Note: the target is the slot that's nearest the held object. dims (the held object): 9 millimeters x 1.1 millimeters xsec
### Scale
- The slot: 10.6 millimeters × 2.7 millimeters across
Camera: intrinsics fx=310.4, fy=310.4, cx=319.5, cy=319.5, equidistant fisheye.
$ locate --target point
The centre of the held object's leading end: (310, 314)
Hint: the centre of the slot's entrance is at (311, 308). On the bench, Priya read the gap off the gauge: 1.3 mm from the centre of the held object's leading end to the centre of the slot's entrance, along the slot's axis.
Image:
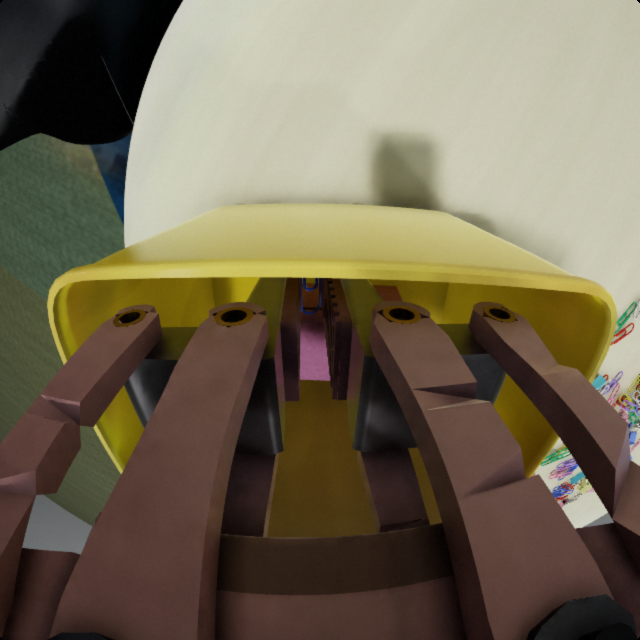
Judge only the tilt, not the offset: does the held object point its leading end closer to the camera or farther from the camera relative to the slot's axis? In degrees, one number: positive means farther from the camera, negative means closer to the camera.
0
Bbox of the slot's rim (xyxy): [298, 306, 325, 310]
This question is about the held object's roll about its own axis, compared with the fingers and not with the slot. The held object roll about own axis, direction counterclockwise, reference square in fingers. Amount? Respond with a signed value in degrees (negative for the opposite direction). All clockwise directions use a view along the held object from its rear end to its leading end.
21
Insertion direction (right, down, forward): [0.00, 0.88, 0.47]
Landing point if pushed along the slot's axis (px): (310, 317)
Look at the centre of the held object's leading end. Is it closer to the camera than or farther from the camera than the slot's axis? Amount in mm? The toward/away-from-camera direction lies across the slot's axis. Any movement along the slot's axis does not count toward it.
Closer, 7.3 mm
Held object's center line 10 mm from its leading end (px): (310, 289)
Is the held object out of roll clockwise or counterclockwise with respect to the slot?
Counterclockwise
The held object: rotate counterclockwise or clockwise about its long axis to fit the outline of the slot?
Clockwise
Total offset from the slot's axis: 7.3 mm
